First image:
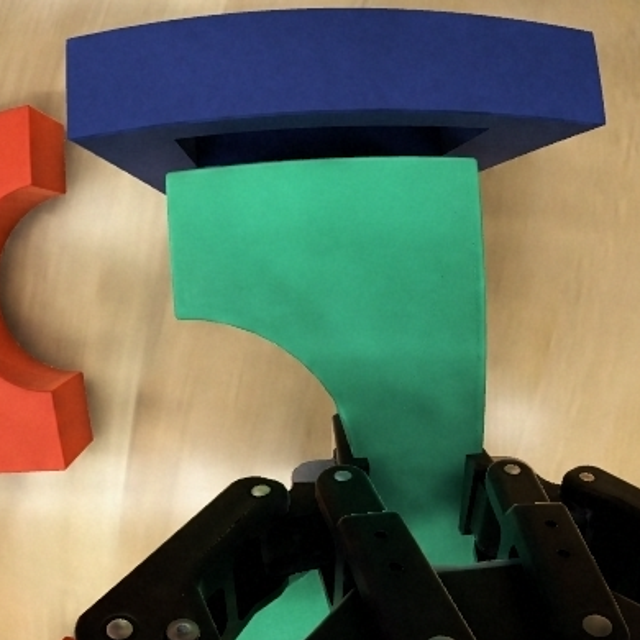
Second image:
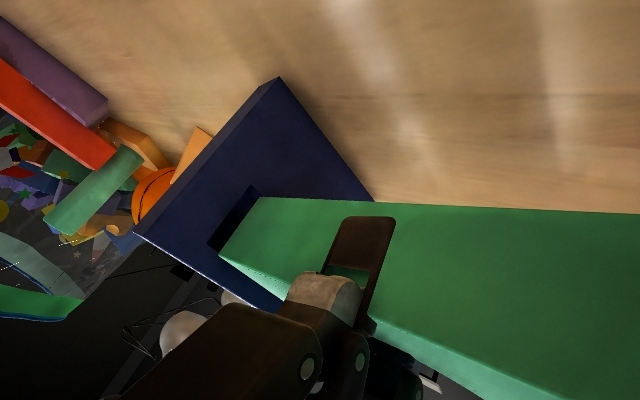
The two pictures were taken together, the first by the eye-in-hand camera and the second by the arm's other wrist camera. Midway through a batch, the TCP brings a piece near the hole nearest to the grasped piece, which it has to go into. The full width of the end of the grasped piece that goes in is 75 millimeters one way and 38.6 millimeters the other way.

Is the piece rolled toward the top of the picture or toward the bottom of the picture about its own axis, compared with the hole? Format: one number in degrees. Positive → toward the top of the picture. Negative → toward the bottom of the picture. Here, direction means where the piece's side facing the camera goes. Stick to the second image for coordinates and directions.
0
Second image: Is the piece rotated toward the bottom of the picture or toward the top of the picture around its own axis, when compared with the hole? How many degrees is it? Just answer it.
0°
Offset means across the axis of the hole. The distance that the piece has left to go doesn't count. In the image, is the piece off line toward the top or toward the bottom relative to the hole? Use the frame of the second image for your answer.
Toward the bottom
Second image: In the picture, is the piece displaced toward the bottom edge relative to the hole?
Yes
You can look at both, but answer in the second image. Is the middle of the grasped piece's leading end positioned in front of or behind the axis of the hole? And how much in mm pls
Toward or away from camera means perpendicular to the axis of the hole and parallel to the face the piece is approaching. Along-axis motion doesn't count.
2.3 mm behind
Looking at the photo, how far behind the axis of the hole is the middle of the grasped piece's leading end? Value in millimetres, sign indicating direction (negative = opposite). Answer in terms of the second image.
2.3
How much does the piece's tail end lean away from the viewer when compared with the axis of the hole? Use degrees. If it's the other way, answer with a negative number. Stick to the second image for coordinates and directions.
0
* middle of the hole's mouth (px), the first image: (328, 144)
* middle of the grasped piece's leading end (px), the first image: (318, 169)
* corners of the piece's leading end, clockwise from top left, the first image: (164, 168), (477, 155), (433, 177), (188, 189)
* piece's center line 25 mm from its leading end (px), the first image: (324, 261)
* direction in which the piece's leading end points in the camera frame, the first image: [-0.07, -0.97, -0.24]
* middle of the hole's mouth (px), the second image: (275, 249)
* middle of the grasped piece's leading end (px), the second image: (283, 260)
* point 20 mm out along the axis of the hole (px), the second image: (294, 254)
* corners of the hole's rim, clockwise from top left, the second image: (250, 183), (325, 254), (296, 307), (205, 243)
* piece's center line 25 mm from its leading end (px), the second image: (309, 268)
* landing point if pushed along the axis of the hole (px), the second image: (275, 258)
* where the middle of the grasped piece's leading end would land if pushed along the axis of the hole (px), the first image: (316, 141)
